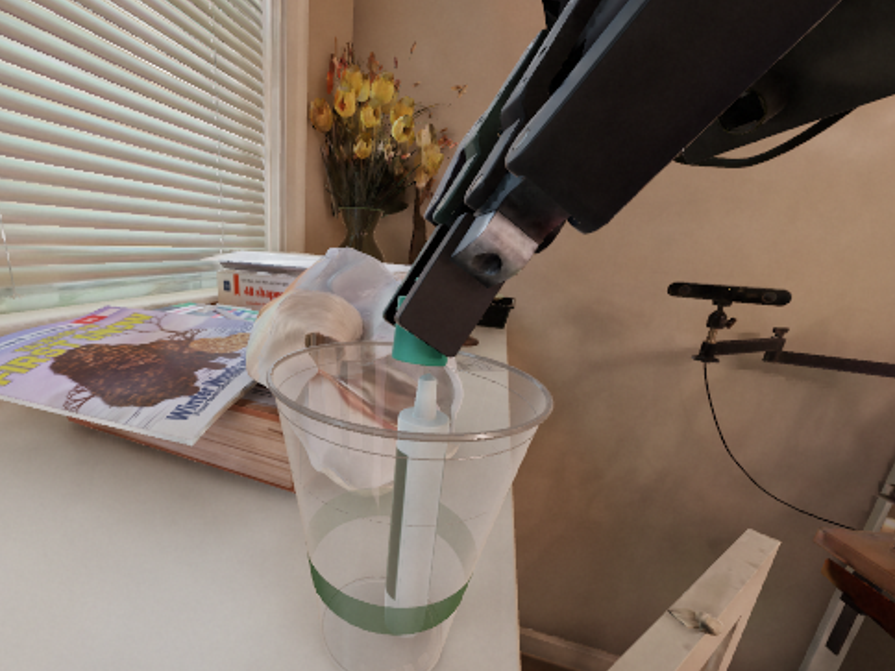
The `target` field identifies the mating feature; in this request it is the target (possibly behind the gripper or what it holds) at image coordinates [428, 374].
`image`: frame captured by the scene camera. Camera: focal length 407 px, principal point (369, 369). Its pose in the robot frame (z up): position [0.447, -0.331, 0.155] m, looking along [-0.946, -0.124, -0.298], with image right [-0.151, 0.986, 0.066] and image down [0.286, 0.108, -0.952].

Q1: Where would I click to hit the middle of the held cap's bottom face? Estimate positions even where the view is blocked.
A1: (418, 362)
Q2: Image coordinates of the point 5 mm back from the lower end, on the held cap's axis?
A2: (420, 347)
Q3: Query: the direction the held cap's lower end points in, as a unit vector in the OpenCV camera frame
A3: [-0.14, 0.98, 0.13]
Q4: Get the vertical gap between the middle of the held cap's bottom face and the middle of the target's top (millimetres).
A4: 4.6
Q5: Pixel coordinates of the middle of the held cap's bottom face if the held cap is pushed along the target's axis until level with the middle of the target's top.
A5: (417, 375)
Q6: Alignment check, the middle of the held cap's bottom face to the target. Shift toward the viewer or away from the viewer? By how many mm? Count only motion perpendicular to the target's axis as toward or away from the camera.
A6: 2.3 mm away
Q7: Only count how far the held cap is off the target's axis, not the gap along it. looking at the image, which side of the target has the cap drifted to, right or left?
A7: left
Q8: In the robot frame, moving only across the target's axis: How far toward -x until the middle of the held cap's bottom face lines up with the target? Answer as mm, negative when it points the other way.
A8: 2.3
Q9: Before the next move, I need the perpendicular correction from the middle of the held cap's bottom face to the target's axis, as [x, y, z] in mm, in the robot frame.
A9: [-2.3, 3.8, 0.0]
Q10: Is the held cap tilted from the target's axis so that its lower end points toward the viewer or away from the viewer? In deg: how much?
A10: 10.4 degrees toward
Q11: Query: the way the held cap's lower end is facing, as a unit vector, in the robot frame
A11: [0.18, -0.05, -0.98]
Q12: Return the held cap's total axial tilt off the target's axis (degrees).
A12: 10.8
